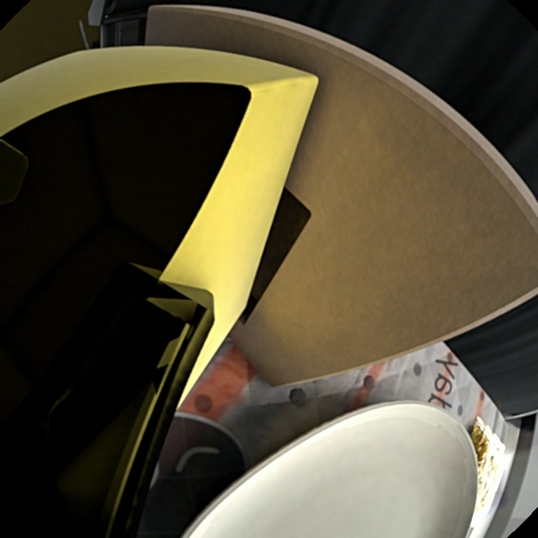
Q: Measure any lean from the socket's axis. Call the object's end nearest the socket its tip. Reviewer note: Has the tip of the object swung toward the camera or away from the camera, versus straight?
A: The tip has swung 15° away from the camera.
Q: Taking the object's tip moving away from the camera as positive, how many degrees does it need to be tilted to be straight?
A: -15°
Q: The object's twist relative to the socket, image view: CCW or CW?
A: CCW
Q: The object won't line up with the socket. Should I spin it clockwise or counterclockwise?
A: Spin it 5° clockwise.
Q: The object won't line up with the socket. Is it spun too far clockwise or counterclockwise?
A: It's spun 5° too far counterclockwise.
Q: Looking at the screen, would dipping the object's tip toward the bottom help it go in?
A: Yes
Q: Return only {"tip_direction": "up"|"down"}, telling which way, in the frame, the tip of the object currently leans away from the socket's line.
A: {"tip_direction": "up"}
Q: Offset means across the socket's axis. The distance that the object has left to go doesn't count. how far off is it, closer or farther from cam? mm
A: closer, 11.6 mm
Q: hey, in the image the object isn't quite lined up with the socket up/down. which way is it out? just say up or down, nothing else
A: up
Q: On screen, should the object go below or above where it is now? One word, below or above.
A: below
